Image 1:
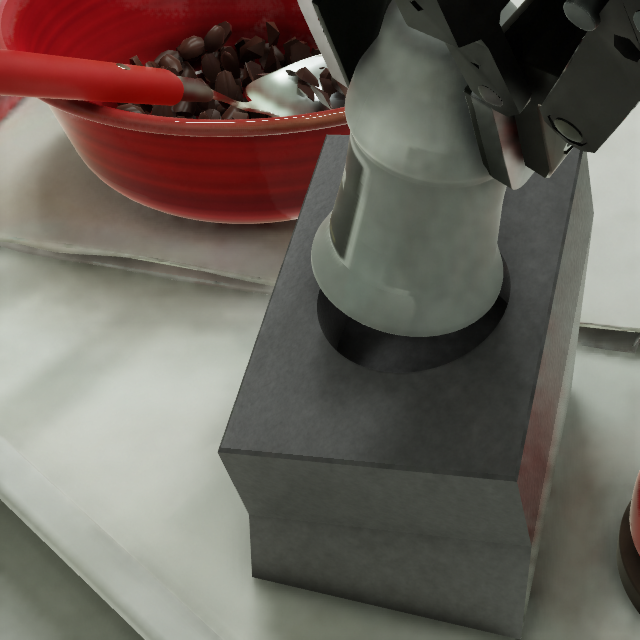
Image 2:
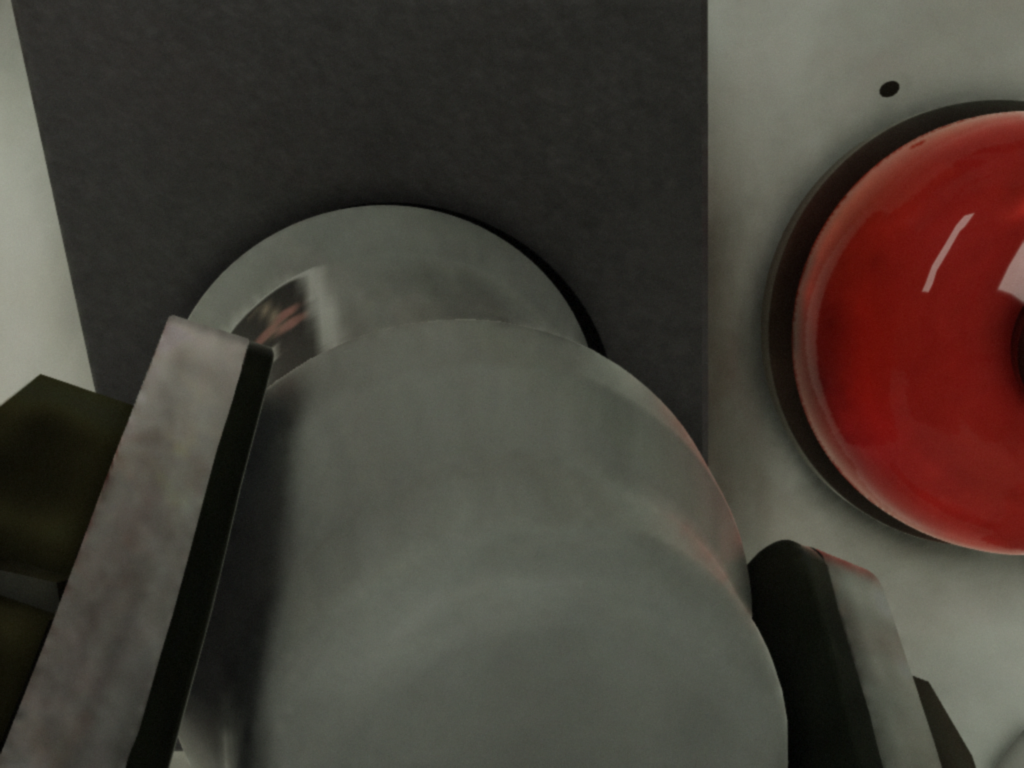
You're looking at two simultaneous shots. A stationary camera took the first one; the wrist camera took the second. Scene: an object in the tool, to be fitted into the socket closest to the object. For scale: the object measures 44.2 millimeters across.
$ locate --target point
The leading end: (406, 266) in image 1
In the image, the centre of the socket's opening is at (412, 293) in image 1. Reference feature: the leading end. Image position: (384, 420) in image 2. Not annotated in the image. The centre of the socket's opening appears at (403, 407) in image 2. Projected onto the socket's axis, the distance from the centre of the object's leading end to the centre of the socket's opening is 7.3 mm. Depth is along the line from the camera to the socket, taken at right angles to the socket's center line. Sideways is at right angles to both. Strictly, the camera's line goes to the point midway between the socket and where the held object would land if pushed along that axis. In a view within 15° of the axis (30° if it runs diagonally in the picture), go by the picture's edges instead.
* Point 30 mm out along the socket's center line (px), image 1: (388, 206)

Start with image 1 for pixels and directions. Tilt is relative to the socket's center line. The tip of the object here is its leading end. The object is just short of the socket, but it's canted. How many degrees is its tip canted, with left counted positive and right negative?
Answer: +19°

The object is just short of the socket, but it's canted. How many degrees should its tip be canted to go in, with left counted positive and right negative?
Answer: -19°
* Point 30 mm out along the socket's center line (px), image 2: (345, 551)
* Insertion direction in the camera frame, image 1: [0.22, 0.62, 0.76]
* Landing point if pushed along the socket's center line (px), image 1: (411, 286)
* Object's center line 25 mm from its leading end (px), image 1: (423, 186)

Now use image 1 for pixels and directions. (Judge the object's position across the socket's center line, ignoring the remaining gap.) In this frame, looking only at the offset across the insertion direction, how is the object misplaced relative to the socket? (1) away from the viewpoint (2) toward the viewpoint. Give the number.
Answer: 1

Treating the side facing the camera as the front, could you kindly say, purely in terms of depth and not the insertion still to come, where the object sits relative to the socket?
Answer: Behind it
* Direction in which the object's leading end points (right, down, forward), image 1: [-0.10, 0.67, 0.73]
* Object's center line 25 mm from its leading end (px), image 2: (415, 501)
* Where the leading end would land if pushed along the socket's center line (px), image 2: (396, 391)
